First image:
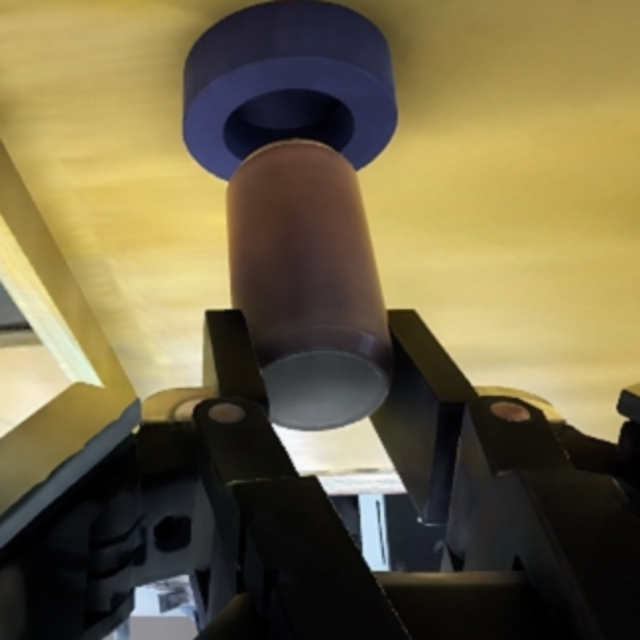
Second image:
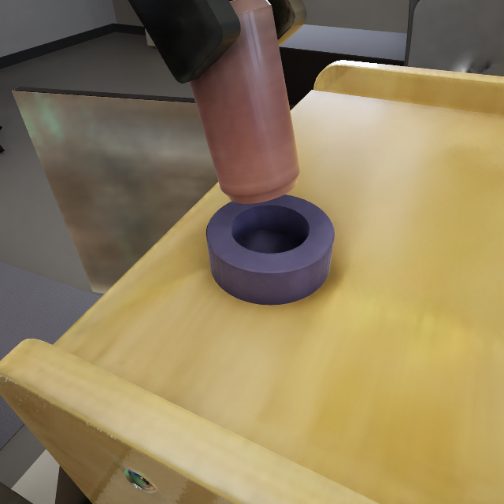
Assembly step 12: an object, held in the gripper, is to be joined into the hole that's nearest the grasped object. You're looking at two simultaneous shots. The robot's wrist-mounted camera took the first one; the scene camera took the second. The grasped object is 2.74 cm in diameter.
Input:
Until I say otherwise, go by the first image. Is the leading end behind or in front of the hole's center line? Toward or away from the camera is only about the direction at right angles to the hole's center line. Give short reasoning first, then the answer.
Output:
The first image: leading end at (290, 184), hole at (288, 131)
The second image: leading end at (262, 187), hole at (269, 227)
Let g be the gap along the axis, d the offset away from the first image's camera, and s the offset to the right in the first image
s ≈ 0.0 mm
In the first image it looks 10.8 mm out along the axis: 0.79 g + 0.61 d = 10.8
In the second image it looks -2.7 mm across the axis (right is positive): 0.91 d + 0.43 s = -2.7
Solving: g = 16.0 mm, d = -3.0 mm
Answer: In front
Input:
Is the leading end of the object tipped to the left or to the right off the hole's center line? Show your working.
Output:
Leading end at (290, 184)
50 mm back along its center line: (315, 372)
If it were straight, that would be at (300, 409)
The difference has a component of 15.5 px to the right
At about 5.72 px/mm, that's 15.5 / 5.72 = 2.7 mm
Its rear end leans asin(2.7 / 50) = 3° that way, so its leading end points to the left
Answer: Left
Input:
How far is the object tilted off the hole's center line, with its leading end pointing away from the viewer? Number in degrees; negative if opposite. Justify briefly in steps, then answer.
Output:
If it were straight, the object would be seen about 56° from end-on
It's seen about 41° from end-on
Its rear end leans 56 - 41 = 15° toward the viewer, so its leading end points away from the viewer
Answer: 15
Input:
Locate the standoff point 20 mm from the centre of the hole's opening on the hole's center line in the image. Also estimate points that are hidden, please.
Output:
(291, 208)
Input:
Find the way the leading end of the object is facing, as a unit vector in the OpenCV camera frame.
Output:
[0.04, -0.74, 0.67]
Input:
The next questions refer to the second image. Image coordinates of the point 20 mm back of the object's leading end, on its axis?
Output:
(248, 129)
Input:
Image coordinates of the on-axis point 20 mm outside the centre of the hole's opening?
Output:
(270, 179)
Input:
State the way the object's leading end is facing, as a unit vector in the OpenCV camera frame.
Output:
[0.23, 0.83, 0.50]
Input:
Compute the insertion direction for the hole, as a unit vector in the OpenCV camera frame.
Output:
[0.02, 0.75, 0.66]
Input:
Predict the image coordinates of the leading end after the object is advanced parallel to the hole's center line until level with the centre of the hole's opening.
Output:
(262, 225)
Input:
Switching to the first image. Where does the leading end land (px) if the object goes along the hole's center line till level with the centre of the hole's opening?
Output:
(287, 123)
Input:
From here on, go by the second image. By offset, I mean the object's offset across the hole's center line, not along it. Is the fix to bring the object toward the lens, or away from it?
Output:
Toward the lens, 1.3 mm.
